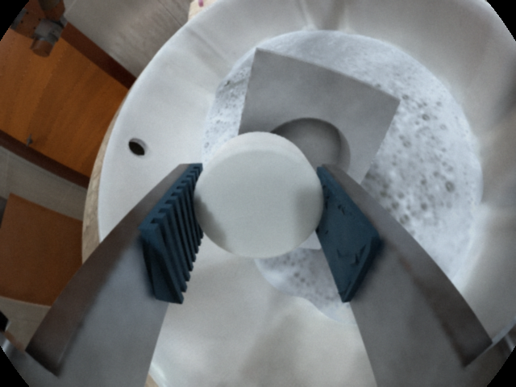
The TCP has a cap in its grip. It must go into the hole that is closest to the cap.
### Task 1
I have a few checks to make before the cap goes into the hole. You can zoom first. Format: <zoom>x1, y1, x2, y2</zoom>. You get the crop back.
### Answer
<zoom>110, 30, 430, 350</zoom>
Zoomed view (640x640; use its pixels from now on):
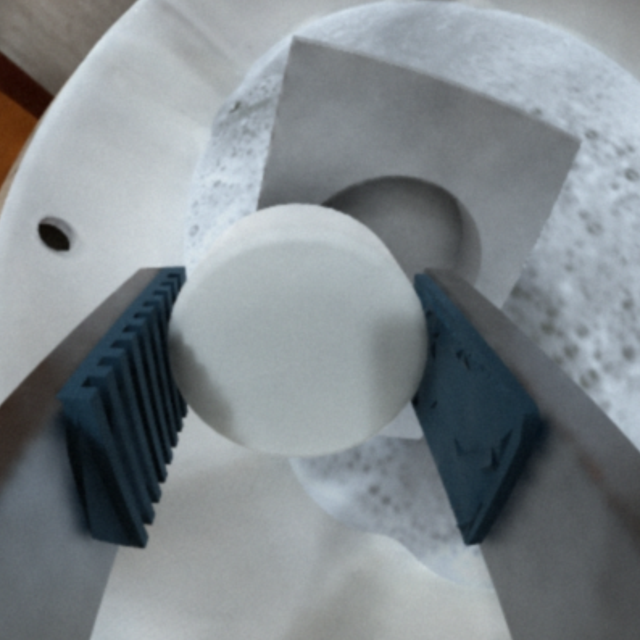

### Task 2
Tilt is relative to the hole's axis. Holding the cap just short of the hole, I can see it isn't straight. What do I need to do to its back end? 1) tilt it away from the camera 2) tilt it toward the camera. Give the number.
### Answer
1

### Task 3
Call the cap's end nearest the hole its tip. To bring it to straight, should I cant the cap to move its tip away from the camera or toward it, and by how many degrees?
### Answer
Tip toward the camera, 12°

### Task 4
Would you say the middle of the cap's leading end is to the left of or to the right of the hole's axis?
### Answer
left

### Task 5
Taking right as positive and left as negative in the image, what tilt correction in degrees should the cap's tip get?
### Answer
3°

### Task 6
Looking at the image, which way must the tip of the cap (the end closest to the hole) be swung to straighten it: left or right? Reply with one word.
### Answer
right
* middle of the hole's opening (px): [390, 269]
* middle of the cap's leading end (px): [298, 308]
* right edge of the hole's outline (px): [481, 254]
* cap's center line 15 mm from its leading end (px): [298, 345]
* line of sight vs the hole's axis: 32°
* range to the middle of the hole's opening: 8.9 cm
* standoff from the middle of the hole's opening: 11 mm
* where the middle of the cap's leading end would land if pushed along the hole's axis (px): [298, 279]
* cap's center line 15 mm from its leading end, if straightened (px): [298, 362]
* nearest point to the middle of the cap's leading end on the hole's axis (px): [400, 297]
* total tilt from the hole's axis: 13°
